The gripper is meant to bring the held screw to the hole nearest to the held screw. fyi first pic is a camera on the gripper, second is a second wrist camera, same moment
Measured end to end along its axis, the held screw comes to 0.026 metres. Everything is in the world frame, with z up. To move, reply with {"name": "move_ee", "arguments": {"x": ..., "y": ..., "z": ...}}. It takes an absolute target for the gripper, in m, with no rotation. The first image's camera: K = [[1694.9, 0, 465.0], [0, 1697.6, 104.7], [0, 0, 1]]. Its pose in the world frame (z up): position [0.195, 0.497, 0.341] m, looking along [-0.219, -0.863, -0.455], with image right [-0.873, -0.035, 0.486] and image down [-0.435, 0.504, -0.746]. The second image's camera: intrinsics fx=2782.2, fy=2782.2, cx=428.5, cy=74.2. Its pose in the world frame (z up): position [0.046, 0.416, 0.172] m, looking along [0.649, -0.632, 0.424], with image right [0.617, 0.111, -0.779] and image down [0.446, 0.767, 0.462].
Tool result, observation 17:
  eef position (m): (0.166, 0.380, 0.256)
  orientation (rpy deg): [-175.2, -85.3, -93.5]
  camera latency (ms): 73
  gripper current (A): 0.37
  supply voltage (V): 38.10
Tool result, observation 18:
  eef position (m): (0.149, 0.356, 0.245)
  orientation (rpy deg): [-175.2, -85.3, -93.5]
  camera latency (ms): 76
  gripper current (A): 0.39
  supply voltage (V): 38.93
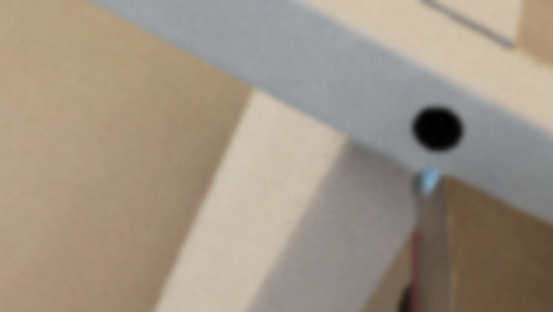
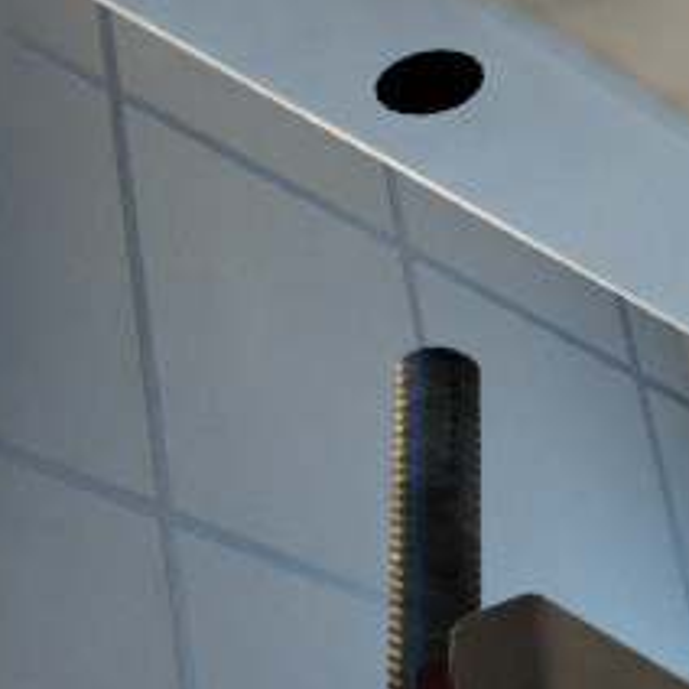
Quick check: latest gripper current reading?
0.39 A

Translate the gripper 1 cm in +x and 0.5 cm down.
{"name": "move_ee", "arguments": {"x": 0.159, "y": 0.356, "z": 0.240}}

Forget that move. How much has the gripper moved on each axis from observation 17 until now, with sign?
(-0.017, -0.024, -0.011)
